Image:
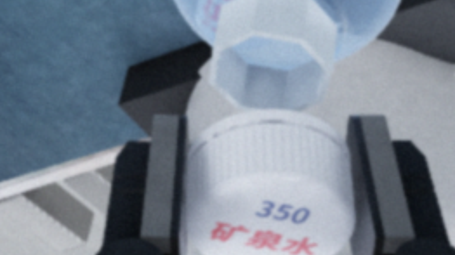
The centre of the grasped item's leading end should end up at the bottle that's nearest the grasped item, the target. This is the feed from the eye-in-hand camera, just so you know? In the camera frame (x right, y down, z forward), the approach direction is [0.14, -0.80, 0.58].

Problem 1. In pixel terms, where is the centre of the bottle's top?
[269, 76]

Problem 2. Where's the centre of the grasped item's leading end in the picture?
[267, 162]

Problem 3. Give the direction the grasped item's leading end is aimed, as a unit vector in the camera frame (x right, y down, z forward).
[0.00, -0.78, 0.63]

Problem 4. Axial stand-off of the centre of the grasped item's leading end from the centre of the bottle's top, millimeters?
21.7 mm

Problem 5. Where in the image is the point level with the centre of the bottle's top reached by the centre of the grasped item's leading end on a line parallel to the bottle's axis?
[278, 83]

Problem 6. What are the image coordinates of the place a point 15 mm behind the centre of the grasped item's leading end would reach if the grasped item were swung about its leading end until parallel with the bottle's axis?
[259, 224]

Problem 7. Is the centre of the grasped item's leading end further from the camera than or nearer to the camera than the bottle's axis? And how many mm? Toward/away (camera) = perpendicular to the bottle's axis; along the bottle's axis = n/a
Further, 1.8 mm

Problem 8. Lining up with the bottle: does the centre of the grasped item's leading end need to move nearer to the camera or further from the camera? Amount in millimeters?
Nearer, 1.8 mm

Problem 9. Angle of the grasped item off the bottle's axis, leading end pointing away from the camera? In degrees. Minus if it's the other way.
3

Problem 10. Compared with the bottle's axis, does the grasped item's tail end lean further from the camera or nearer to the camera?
Nearer

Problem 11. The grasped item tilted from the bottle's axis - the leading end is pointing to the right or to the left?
Left

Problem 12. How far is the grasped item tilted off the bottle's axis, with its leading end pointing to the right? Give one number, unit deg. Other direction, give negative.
-8
